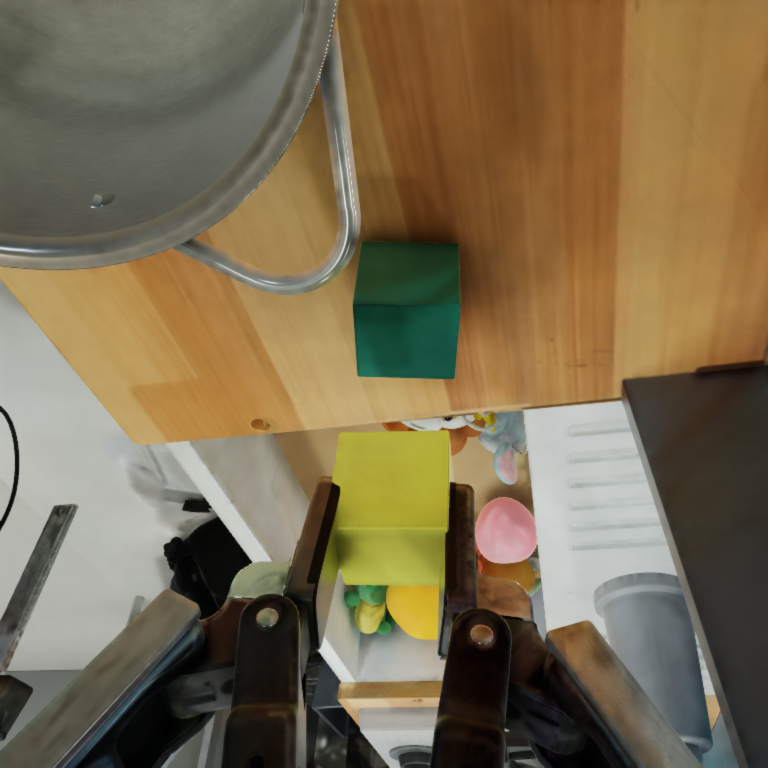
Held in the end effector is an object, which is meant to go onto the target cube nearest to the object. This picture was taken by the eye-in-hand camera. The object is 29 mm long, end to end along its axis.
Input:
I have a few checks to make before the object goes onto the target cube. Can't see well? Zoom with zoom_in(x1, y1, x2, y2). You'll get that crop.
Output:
zoom_in(250, 220, 600, 570)
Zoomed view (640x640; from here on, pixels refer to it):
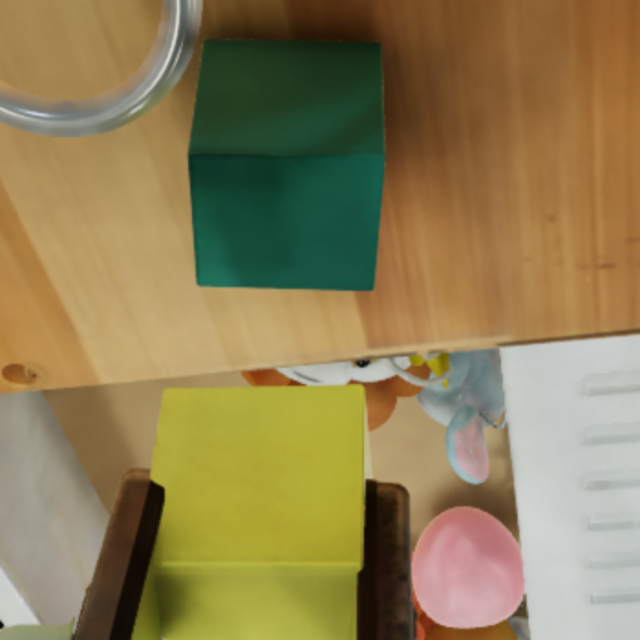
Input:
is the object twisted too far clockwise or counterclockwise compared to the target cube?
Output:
counterclockwise
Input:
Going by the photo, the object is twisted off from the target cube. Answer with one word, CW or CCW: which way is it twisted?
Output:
CCW
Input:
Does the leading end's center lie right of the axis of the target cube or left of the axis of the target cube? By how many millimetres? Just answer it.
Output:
0 mm
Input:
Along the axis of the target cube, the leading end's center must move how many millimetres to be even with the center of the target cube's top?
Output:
29 mm
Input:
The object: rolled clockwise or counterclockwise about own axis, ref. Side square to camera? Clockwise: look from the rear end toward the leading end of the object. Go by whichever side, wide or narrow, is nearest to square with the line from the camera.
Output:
Counterclockwise
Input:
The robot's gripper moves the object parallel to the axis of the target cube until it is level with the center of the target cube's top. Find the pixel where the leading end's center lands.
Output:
[280, 304]
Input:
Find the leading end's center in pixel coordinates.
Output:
[273, 444]
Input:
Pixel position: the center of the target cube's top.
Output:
[285, 226]
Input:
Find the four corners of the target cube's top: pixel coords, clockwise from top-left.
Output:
[185, 151], [387, 156], [375, 294], [195, 288]
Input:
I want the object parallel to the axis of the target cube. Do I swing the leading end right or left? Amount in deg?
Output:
1° left
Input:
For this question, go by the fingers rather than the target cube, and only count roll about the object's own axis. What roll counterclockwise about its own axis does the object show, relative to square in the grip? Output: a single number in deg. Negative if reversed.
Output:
7
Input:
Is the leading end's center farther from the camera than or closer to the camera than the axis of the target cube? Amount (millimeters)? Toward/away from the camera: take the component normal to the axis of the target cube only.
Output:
18 mm farther
